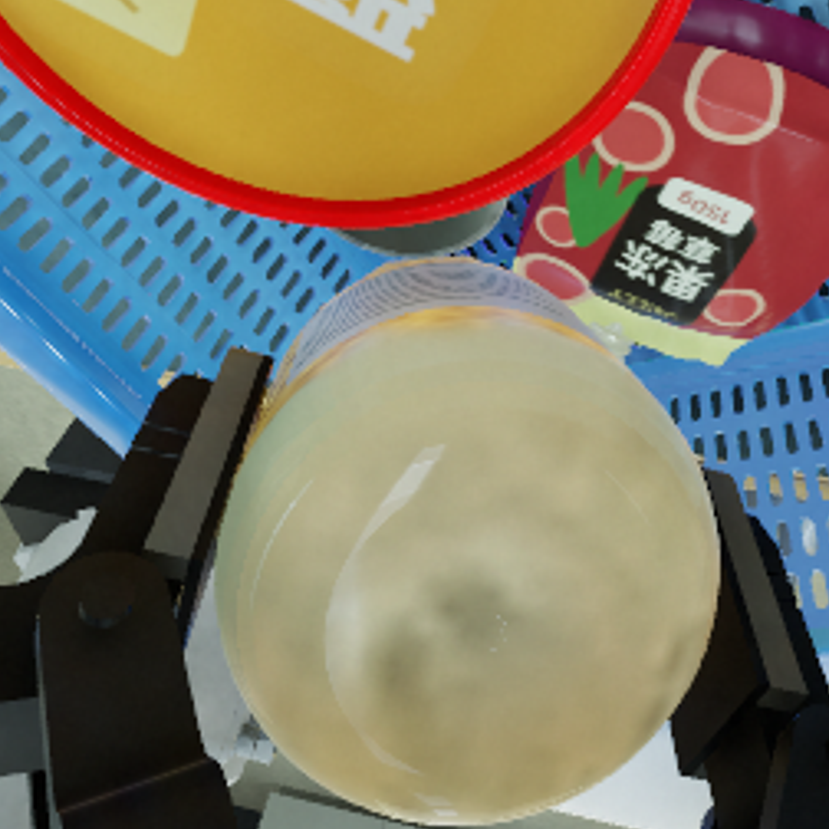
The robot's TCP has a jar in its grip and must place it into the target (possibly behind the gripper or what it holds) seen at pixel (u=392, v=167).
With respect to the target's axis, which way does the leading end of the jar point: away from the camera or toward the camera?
away
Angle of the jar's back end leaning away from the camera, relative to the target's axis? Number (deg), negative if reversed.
-35
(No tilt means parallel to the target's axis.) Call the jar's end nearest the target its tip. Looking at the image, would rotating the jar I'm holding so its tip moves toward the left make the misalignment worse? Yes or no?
Yes
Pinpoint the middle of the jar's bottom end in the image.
(437, 401)
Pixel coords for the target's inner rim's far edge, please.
(367, 244)
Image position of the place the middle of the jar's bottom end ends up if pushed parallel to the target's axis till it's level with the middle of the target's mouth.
(499, 184)
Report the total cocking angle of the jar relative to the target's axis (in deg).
35°
